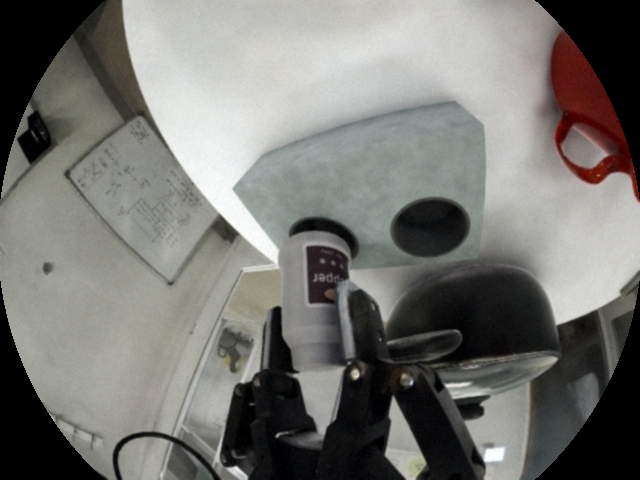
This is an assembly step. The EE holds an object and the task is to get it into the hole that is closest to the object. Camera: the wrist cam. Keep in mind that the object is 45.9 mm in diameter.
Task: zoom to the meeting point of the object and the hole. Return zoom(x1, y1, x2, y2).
zoom(190, 140, 460, 410)
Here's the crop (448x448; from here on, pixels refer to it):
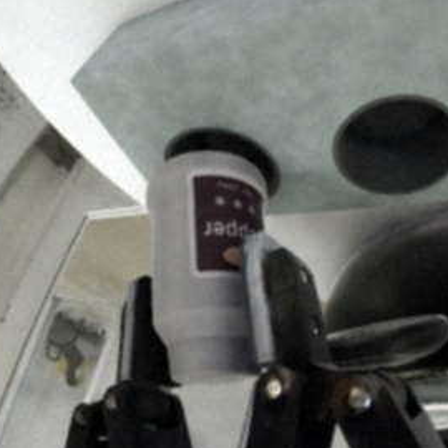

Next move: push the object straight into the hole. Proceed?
No. Swing the object's tail end 16 degrees to the left and 3 degrees further from the camera, pivoting on its leading end. Move the object 3.5 mm to the right and 6.7 mm further from the camera. Then push it straight in.
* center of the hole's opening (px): (221, 172)
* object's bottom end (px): (206, 190)
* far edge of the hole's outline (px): (211, 201)
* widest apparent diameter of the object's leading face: 119 px
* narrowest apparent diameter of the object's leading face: 73 px
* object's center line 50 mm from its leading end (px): (210, 318)
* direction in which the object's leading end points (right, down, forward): [-0.04, -0.75, 0.66]
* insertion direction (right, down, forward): [0.24, -0.74, 0.63]
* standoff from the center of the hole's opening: 15.9 mm
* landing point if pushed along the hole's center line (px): (216, 160)
